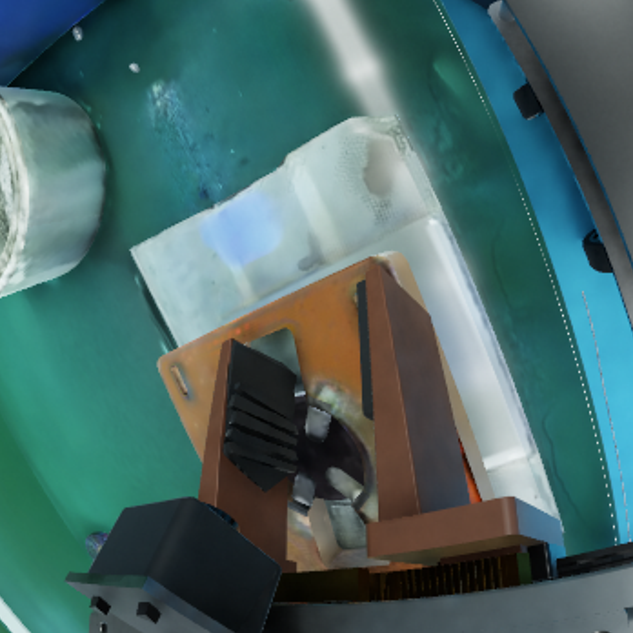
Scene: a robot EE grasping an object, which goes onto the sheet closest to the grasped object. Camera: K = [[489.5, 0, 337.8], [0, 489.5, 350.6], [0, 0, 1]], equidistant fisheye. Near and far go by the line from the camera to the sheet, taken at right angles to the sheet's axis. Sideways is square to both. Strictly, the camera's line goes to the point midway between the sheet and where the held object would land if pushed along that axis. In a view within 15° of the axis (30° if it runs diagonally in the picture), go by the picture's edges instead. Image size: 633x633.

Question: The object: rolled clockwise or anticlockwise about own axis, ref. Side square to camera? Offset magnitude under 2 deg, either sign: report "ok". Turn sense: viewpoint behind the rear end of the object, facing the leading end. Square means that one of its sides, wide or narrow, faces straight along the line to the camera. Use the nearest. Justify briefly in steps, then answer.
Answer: Across its leading end, its midline runs from (268, 304) to (383, 565)
Square to the camera, that would run from (226, 340) to (434, 548)
So it's rolled about 26° clockwise
Final answer: Clockwise
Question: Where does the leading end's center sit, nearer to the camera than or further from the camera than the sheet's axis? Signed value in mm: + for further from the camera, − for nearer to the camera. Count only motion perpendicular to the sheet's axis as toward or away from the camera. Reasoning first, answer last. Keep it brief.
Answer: Leading end at (329, 445), sheet at (350, 402)
Gap along the axis ≈ 48.3 mm
Pushed straight on, it lands at (353, 390)
Its miss has a component of 13.0 px nearer to the camera
Scale that way ≈ 2.0 px/mm
Offset = 13.0 / 2.0 = 6.5 mm
Final answer: -6.5
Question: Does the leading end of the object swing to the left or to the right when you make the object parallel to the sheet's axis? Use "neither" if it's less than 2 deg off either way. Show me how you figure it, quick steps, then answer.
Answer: Leading end at (329, 445)
10 mm back along its center line: (315, 458)
If it were straight, that would be at (322, 460)
The difference has a component of 6.7 px to the left
At about 2.96 px/mm, that's 6.7 / 2.96 = 2.3 mm
Its rear end leans asin(2.3 / 10) = 13° that way, so its leading end points to the right
Final answer: Left
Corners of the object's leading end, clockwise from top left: (174, 347), (401, 245), (512, 550), (282, 569)
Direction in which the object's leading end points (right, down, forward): [0.43, -0.28, 0.86]
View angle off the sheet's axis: 28 deg
